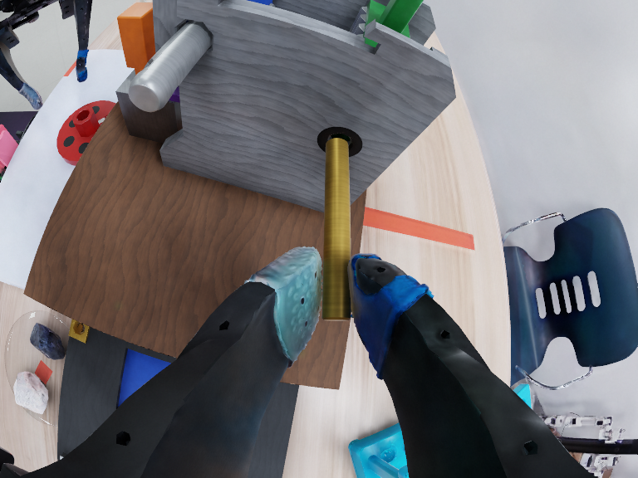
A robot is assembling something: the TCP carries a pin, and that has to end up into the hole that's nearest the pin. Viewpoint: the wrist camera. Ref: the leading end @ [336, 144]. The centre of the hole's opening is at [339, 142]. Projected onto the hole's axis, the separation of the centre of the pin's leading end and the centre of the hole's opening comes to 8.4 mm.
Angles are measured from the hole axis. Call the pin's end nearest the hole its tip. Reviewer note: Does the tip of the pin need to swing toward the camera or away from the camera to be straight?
The tip needs to swing 2° away from the camera.
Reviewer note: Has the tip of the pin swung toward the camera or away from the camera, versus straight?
The tip has swung 2° toward the camera.
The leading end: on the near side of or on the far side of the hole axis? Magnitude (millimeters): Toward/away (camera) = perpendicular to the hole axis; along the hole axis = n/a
near side, 8.3 mm
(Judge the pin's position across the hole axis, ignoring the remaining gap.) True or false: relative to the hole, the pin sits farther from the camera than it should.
False
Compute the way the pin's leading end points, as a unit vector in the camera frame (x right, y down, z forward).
[0.03, -0.94, 0.34]
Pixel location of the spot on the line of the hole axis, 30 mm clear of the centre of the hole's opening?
[326, 207]
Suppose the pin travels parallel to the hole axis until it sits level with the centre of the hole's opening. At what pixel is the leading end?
[340, 127]
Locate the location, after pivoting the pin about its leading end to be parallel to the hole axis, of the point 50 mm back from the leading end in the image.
[307, 282]
